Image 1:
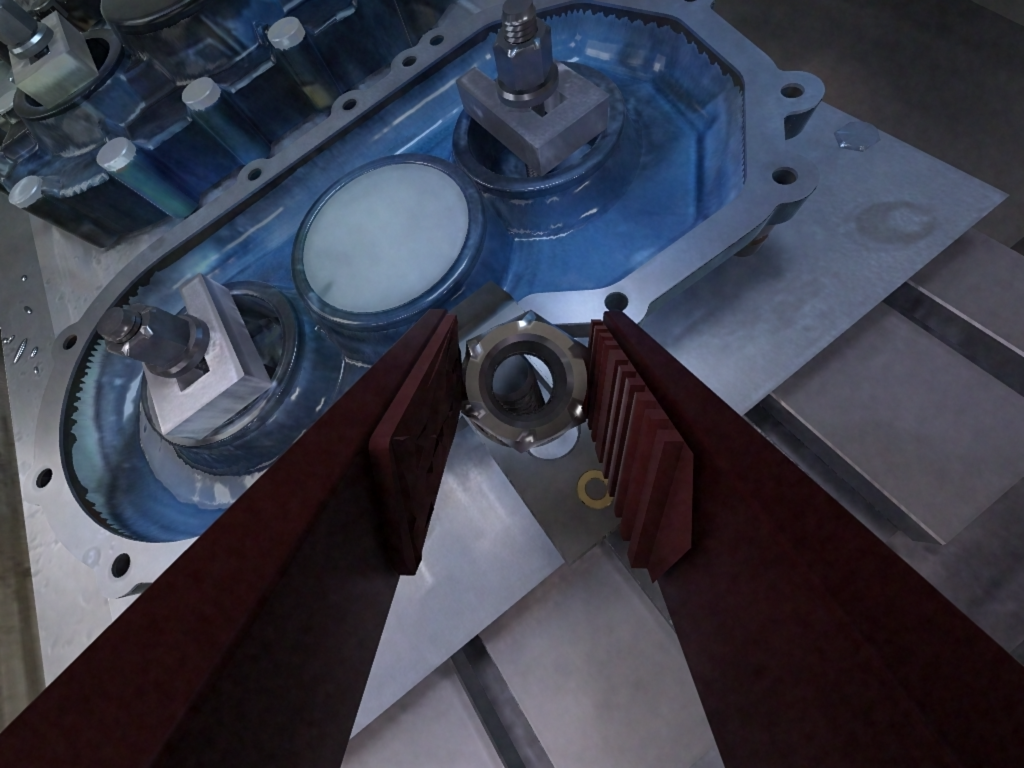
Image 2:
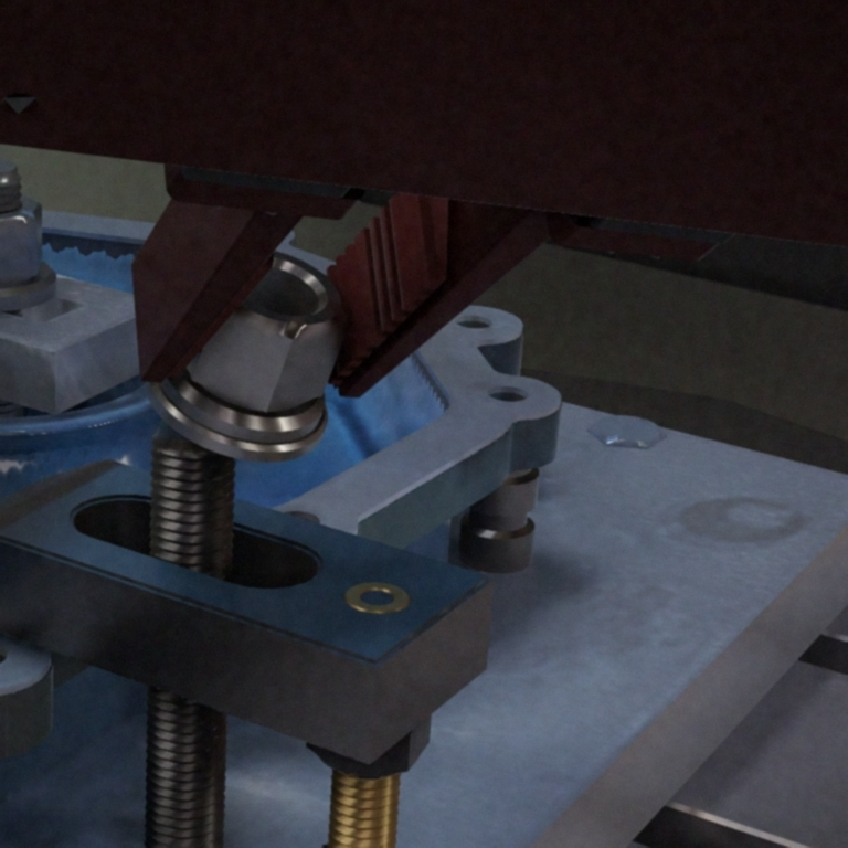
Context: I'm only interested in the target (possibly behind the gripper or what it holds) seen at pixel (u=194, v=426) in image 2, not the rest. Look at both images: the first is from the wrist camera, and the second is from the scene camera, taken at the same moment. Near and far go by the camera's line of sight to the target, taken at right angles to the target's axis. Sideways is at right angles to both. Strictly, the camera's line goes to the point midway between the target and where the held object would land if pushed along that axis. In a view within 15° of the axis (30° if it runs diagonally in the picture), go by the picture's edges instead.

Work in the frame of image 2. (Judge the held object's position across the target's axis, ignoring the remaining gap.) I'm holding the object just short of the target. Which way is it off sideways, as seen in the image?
Right.

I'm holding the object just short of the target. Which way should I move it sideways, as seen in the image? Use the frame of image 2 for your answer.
Left.

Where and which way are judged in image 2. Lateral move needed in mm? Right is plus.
-7 mm

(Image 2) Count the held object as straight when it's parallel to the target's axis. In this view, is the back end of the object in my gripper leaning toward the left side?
No

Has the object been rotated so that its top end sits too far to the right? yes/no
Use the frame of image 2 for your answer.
yes

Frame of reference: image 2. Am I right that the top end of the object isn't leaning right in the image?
No

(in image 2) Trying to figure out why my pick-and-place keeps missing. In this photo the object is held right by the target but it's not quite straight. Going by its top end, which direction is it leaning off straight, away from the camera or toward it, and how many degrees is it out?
Toward the camera, 12°

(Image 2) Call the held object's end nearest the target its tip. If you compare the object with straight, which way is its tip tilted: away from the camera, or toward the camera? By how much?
Away from the camera, 12 degrees

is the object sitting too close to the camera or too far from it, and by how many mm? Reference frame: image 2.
too close to the camera, 3 mm

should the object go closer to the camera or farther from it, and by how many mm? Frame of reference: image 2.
farther from the camera, 3 mm

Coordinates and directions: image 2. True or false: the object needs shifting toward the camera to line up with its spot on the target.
False
